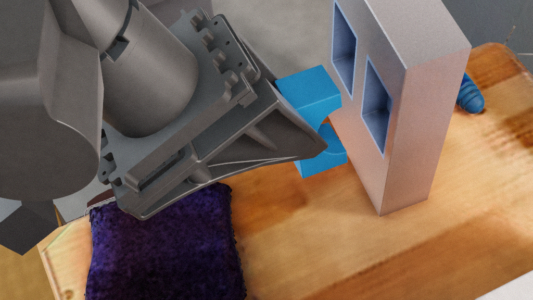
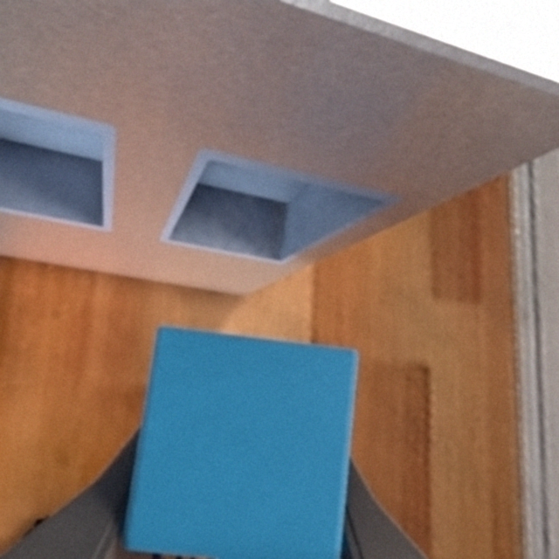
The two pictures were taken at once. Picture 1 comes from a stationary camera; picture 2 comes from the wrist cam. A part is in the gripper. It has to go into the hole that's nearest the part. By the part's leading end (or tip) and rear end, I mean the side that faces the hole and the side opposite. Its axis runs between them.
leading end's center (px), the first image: (334, 114)
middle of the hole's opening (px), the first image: (375, 108)
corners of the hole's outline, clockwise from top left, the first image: (367, 59), (391, 100), (383, 154), (361, 115)
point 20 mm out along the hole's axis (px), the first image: (346, 118)
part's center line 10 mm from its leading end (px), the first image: (319, 119)
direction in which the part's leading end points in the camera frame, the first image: [0.93, -0.33, 0.14]
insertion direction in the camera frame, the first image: [0.93, -0.33, 0.14]
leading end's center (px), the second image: (253, 346)
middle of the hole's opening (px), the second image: (254, 224)
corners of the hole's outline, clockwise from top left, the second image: (208, 158), (385, 201), (280, 261), (167, 239)
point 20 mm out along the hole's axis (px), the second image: (243, 309)
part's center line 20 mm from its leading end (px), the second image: (240, 449)
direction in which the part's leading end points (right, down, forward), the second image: [0.12, -0.98, 0.18]
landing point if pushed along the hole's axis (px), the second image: (271, 212)
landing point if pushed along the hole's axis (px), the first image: (377, 99)
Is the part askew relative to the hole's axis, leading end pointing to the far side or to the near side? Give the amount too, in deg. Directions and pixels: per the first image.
0 degrees
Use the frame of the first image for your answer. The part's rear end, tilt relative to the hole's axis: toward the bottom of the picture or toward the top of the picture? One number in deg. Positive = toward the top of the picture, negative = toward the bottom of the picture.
-1
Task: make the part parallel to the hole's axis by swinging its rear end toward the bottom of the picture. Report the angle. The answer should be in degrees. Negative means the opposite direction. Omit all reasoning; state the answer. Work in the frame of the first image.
-1
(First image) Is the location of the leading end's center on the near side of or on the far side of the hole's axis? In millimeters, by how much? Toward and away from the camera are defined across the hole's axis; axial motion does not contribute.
9.6 mm to the near side
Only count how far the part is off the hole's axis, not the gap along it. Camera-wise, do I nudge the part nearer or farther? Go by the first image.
farther
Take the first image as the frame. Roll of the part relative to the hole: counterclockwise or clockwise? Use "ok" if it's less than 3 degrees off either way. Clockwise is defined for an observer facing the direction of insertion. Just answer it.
counterclockwise
